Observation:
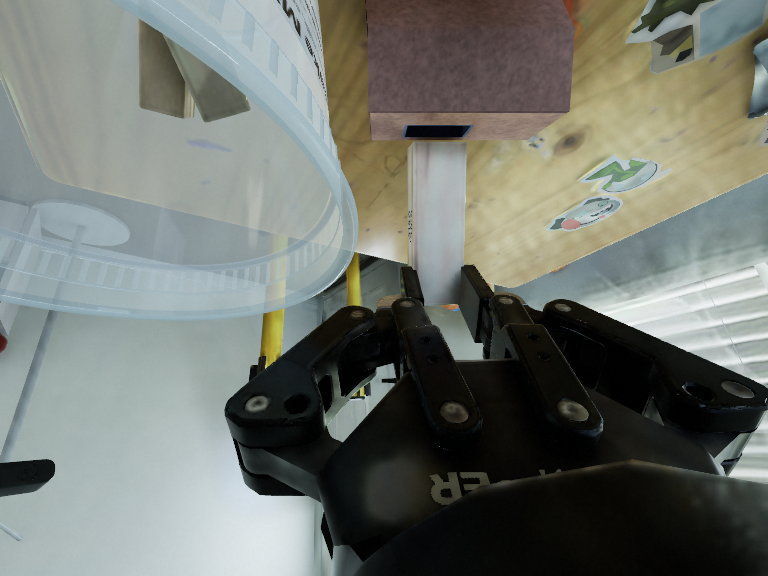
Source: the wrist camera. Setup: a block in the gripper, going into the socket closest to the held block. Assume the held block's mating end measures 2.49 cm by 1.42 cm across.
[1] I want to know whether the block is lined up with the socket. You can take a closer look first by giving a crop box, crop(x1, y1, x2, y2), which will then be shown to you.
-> crop(330, 80, 630, 380)
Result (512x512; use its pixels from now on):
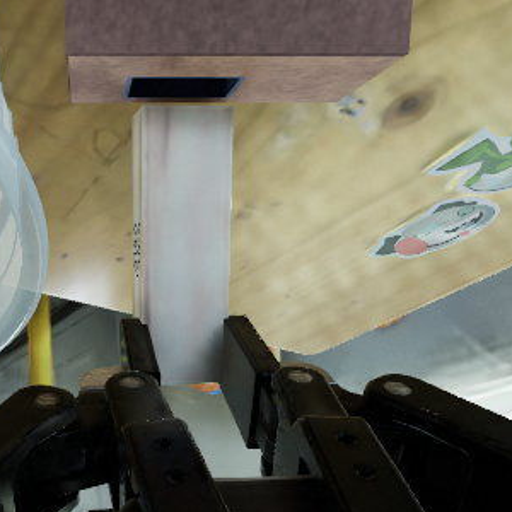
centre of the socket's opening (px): (181, 88)
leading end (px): (181, 111)
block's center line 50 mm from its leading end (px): (179, 294)
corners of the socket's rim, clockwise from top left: (132, 77), (240, 77), (225, 97), (127, 97)
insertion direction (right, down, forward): [0.00, -0.99, -0.13]
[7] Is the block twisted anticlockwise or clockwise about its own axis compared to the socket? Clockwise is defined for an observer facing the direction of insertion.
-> clockwise
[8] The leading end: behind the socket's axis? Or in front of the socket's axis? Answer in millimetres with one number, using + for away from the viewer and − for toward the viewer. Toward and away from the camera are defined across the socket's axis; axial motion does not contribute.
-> 8.4
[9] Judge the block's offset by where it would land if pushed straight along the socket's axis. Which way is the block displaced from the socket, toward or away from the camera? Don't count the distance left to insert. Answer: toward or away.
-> away
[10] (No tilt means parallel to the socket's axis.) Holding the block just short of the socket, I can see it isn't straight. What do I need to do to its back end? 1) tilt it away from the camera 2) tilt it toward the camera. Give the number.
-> 2
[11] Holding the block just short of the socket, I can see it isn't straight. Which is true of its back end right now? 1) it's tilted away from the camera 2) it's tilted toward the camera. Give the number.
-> 1
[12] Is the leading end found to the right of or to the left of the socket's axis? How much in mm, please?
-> right, 0.1 mm
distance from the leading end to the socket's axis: 8.4 mm
